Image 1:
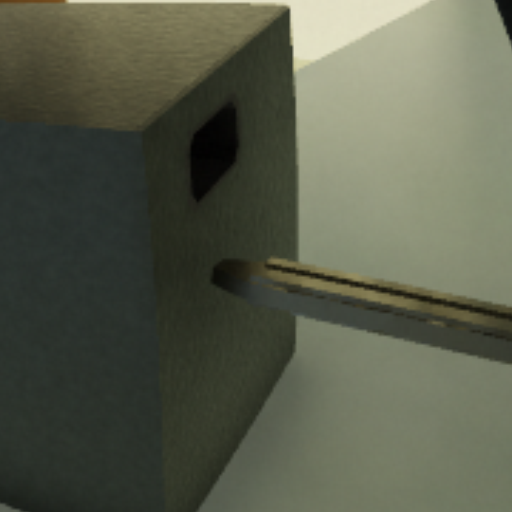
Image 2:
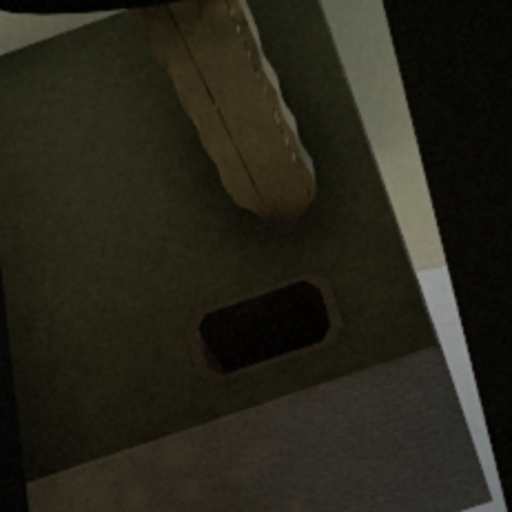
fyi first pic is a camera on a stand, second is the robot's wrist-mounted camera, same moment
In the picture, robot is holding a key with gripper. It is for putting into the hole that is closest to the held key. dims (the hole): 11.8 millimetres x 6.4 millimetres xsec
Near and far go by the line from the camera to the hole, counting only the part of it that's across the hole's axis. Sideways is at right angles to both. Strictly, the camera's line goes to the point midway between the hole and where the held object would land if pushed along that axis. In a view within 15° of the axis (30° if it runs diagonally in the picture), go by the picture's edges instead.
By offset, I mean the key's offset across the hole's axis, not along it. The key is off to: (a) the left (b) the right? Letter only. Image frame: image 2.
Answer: b

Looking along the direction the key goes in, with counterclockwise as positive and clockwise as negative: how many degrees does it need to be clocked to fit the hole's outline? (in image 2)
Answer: 14°

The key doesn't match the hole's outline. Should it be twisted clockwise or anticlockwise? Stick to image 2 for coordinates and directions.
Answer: anticlockwise

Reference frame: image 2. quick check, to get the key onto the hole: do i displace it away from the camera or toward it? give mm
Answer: toward the camera, 8.5 mm

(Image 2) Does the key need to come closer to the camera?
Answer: Yes.

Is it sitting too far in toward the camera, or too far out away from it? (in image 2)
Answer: Too far out away from it

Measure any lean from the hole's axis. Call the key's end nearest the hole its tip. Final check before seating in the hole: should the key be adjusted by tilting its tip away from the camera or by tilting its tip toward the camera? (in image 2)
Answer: It should be adjusted by tilting its tip 2° away from the camera.

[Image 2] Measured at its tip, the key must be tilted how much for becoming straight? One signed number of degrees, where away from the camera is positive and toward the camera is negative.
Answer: +2°

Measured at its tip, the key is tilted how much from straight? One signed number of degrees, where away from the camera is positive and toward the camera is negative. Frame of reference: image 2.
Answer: -2°
